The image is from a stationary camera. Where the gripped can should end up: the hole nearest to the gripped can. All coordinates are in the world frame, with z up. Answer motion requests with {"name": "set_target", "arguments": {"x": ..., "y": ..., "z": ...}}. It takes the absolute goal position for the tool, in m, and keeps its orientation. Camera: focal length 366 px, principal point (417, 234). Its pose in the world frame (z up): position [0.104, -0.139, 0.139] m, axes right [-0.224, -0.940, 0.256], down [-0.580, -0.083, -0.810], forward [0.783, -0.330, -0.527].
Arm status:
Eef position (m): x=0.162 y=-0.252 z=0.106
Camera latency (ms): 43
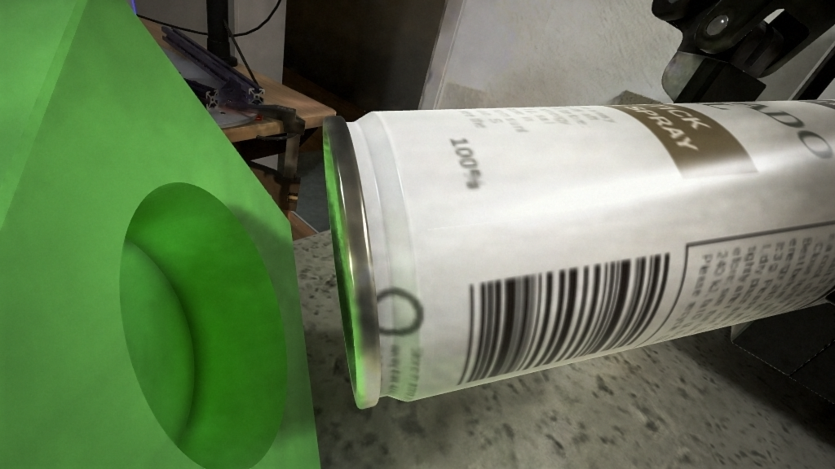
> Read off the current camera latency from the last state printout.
43 ms
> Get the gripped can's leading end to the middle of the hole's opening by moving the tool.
{"name": "set_target", "arguments": {"x": 0.163, "y": -0.234, "z": 0.090}}
